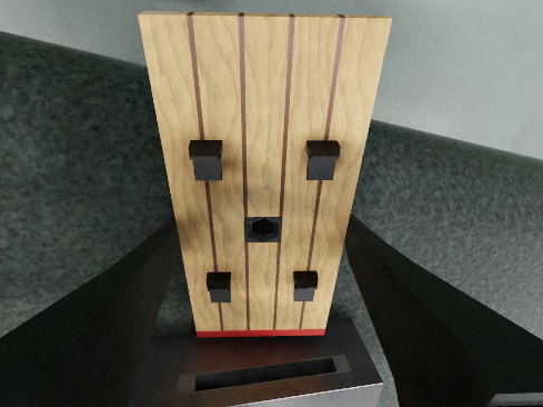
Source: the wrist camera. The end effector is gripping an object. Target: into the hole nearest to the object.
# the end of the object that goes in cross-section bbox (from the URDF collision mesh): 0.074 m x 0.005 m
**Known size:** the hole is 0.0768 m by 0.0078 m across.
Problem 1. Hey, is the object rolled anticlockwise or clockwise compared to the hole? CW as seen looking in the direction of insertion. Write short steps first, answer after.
Across its leading end, its midline runs from [198, 333] to [323, 330]
Matched to the hole, that would run from [197, 343] to [320, 321]
So it's rolled about 9° clockwise
So: clockwise
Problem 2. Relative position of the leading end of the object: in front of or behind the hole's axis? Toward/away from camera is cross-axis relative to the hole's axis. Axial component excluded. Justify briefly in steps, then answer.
Leading end at [261, 332], hole at [268, 373]
Gap along the axis ≈ 5.7 mm
Pushed straight in, it lands at [260, 339]
Its miss has a component of 32.0 px away from the viewer
Scale that way ≈ 1.73 px/mm
Offset = 32.0 / 1.73 = 18.5 mm
So: behind
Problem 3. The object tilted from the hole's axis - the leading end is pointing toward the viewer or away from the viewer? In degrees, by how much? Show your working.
If it were straight, the object would be seen about 39° from end-on
It's seen about 27° from end-on
Its back end leans 39 - 27 = 12° toward the viewer, so its leading end points away from the viewer
So: away, 12 deg
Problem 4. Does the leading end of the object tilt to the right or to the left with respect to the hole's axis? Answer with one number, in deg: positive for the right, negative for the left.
3
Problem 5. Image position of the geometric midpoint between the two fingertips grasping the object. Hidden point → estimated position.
[262, 221]
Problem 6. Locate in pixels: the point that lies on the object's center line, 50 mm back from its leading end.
[262, 279]
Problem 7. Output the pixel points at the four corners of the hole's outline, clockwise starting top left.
[195, 375], [331, 357], [337, 371], [194, 391]
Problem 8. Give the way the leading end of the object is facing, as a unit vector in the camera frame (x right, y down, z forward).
[-0.02, 0.85, 0.52]
